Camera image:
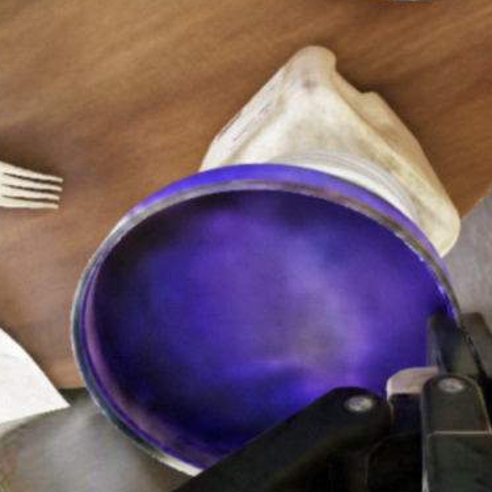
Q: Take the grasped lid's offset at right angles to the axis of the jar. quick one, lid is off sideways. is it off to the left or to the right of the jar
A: to the left
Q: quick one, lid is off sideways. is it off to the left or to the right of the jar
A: to the left
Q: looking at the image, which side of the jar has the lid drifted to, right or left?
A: left
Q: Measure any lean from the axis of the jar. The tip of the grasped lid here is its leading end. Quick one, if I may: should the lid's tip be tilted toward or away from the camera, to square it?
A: Away
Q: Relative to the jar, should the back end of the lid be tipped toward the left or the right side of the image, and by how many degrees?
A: Toward the right side, 4 degrees
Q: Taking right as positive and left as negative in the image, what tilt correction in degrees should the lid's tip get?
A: -4°
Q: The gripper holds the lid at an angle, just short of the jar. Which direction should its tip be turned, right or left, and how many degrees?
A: Left, 4 degrees
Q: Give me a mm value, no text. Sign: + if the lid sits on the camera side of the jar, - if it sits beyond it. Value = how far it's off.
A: 20.6
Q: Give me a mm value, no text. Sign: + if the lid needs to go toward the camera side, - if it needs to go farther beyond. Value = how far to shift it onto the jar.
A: -20.6
